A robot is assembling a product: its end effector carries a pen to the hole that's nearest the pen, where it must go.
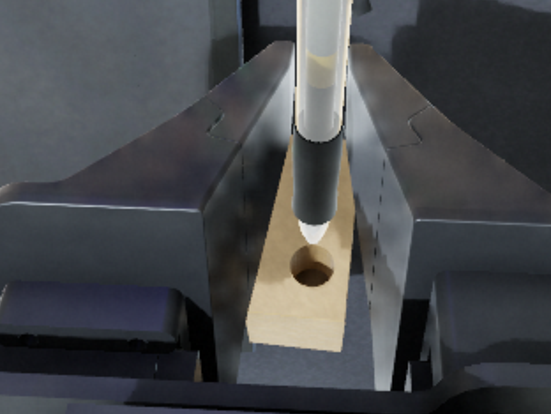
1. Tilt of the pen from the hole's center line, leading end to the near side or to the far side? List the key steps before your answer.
Leading end at [312, 237]
50 mm back along its center line: [317, 136]
If it were straight, that would be at [314, 152]
The difference has a component of 16.6 px to the far side
At about 4.03 px/mm, that's 16.6 / 4.03 = 4.1 mm
Its rear end leans asin(4.1 / 50) = 5° that way, so its leading end points to the near side
So: Near side
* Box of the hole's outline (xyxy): [289, 244, 334, 287]
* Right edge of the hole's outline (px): [334, 266]
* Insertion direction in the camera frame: [0.00, 0.48, 0.88]
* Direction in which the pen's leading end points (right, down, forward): [-0.02, 0.55, 0.84]
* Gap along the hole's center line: 21.2 mm
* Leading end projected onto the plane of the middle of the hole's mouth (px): [312, 265]
